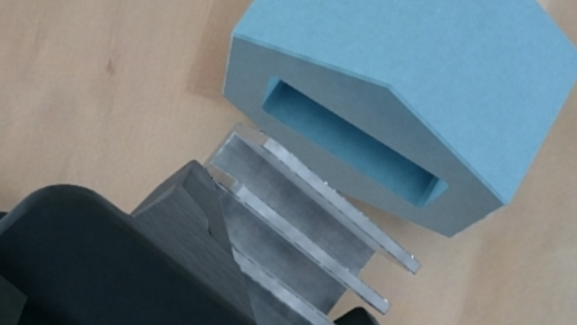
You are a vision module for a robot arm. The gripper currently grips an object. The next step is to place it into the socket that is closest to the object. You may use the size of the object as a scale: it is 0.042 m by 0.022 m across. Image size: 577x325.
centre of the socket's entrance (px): [349, 144]
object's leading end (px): [329, 192]
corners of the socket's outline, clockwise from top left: [271, 73], [450, 185], [420, 209], [260, 109]
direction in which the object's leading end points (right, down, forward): [0.62, -0.78, 0.10]
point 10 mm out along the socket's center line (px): [326, 182]
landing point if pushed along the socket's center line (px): [367, 131]
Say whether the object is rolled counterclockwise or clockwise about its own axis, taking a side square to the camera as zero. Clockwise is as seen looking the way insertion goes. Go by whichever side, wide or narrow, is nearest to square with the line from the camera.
clockwise
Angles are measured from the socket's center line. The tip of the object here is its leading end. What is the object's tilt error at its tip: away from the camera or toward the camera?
The tip is off by 11° toward the camera.
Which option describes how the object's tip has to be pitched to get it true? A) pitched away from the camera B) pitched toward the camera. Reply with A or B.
A
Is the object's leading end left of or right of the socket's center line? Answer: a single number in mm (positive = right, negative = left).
1.6
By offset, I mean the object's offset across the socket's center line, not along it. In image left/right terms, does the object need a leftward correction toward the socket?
Yes
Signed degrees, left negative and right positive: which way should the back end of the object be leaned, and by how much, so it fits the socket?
+6°
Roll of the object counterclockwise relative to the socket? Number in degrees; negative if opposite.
-26
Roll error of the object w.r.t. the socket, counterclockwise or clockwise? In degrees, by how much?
clockwise, 26 degrees
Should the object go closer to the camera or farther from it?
Farther
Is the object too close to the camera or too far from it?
Too close
